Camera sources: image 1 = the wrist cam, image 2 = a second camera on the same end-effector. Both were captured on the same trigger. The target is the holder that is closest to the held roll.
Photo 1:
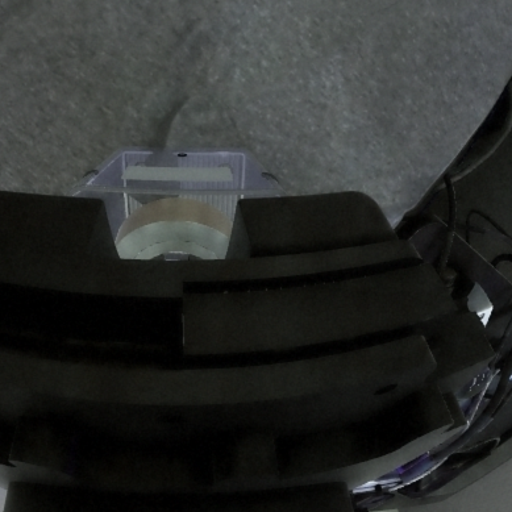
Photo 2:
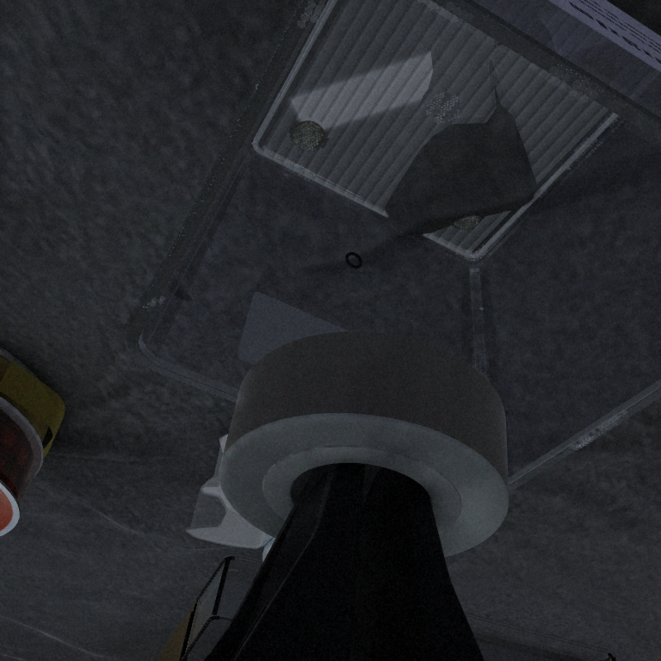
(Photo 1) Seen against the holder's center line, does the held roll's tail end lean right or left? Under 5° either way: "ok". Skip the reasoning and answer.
ok
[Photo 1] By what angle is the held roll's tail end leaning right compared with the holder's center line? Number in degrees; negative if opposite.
1.1
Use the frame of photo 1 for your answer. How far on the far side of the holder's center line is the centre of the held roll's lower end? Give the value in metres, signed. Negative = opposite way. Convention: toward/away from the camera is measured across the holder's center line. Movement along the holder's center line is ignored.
-0.0250
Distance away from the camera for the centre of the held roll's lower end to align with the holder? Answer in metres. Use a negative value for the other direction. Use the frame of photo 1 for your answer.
0.0250
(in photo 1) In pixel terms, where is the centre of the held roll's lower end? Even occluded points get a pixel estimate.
(178, 250)
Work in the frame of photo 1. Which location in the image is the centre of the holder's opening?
(178, 278)
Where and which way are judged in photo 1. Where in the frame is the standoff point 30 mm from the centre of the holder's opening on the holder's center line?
(174, 323)
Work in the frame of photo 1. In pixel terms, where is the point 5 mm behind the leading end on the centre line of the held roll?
(178, 257)
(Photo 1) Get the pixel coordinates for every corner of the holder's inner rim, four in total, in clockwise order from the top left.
(68, 189), (288, 193), (267, 338), (92, 333)
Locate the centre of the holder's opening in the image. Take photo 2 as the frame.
(444, 315)
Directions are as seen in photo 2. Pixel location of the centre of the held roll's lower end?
(369, 418)
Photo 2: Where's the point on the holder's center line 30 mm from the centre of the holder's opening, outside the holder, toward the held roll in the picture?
(445, 451)
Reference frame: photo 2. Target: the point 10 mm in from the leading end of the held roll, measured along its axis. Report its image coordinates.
(364, 461)
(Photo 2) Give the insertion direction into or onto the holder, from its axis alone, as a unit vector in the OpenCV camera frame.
[0.10, -0.74, 0.66]
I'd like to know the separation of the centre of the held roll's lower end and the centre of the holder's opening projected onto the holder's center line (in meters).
0.0098
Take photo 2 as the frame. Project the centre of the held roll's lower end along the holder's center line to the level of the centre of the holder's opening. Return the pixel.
(372, 380)
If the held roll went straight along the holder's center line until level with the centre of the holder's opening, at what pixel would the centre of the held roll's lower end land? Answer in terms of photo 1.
(179, 238)
